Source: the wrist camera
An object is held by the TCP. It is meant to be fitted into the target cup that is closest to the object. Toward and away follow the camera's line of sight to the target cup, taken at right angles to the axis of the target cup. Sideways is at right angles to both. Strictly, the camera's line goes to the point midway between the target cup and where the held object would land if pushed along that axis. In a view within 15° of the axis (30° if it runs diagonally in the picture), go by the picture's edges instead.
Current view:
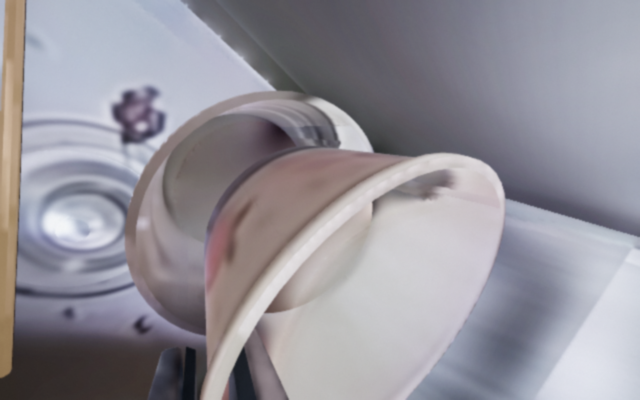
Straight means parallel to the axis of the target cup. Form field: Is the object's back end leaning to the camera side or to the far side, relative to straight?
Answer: The back end leans 2° to the far side.
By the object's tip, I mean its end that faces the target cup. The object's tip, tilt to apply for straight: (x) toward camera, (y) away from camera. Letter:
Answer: y
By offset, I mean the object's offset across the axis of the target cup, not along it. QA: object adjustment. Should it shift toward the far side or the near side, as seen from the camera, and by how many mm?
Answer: Near side, 6.0 mm
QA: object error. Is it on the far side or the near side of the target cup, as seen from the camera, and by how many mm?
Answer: Far side, 6.0 mm
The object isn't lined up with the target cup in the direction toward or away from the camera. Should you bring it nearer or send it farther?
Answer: Nearer
